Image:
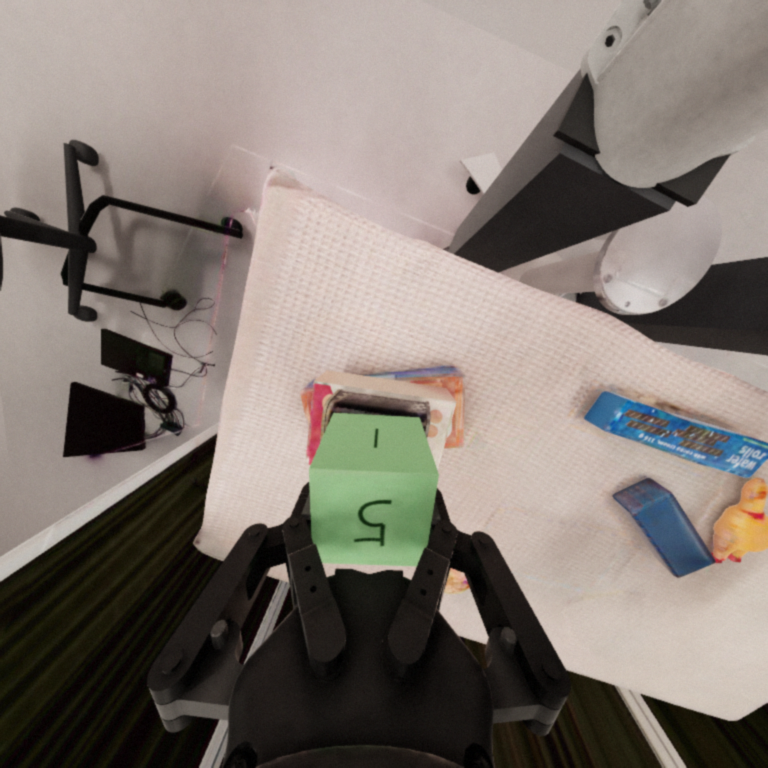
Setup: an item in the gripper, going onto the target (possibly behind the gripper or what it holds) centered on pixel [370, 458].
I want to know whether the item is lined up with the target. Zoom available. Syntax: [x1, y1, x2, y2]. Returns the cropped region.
[300, 370, 500, 570]
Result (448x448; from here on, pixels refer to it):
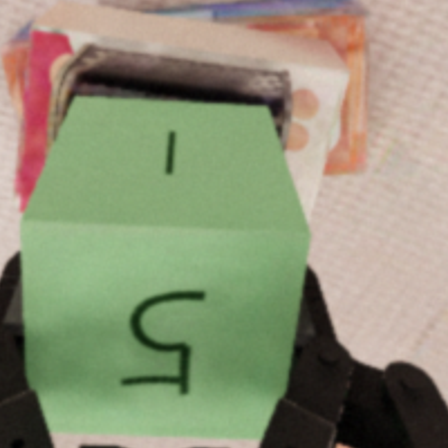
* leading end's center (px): (167,183)
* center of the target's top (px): (158,198)
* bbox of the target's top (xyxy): [38, 90, 291, 296]
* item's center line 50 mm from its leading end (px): (162,284)
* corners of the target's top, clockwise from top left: (48,90), (291,123), (256,296), (38,265)
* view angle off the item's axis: 34°
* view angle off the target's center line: 34°
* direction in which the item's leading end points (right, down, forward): [-0.01, -0.31, 0.95]
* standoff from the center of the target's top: 3 mm
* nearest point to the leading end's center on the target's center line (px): (157,203)
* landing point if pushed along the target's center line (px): (167,179)
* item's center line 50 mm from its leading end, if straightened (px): (153,280)
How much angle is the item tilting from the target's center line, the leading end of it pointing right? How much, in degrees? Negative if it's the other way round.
-3
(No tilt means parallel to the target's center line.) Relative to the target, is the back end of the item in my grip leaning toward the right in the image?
Yes
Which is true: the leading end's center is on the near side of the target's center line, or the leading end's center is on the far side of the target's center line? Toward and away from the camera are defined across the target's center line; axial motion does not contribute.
near side
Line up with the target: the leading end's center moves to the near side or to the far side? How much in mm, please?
far side, 9 mm
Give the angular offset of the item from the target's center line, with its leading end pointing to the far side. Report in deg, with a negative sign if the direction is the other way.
-1
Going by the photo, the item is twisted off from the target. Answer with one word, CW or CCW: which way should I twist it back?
CW
